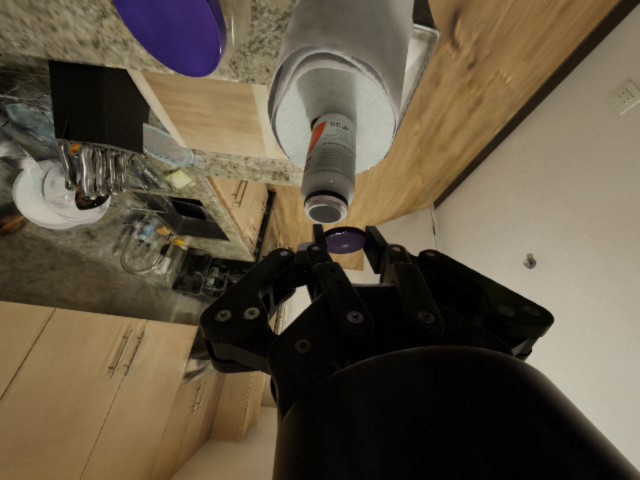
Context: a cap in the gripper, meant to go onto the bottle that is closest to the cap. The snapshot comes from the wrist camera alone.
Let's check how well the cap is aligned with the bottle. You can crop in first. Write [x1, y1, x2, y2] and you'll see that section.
[270, 150, 390, 270]
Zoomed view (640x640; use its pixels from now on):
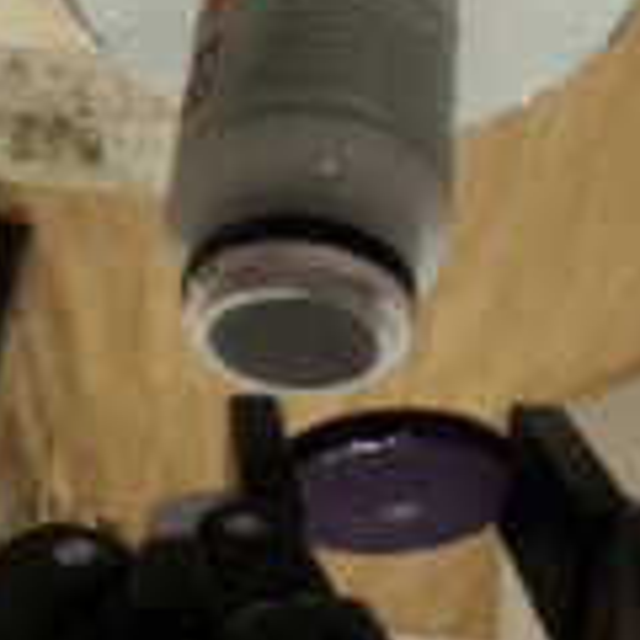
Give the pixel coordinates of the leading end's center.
(389, 474)
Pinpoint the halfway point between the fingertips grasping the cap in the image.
(390, 453)
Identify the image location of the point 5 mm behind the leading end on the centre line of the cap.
(392, 503)
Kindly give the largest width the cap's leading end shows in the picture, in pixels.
252
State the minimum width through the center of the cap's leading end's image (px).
122
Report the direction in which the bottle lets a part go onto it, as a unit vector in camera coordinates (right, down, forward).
[0.10, -0.90, 0.43]
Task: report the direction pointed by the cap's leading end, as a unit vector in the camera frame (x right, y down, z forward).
[-0.02, -0.88, 0.48]
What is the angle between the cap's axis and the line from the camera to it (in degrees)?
61
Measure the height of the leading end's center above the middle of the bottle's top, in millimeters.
22
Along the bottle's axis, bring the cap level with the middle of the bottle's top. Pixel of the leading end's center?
(397, 349)
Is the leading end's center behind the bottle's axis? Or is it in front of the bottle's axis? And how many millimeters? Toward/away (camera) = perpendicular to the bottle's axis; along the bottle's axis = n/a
2 mm in front
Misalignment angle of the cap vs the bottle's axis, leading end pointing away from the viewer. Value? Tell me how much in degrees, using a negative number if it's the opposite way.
3
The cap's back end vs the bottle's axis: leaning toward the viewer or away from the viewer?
toward
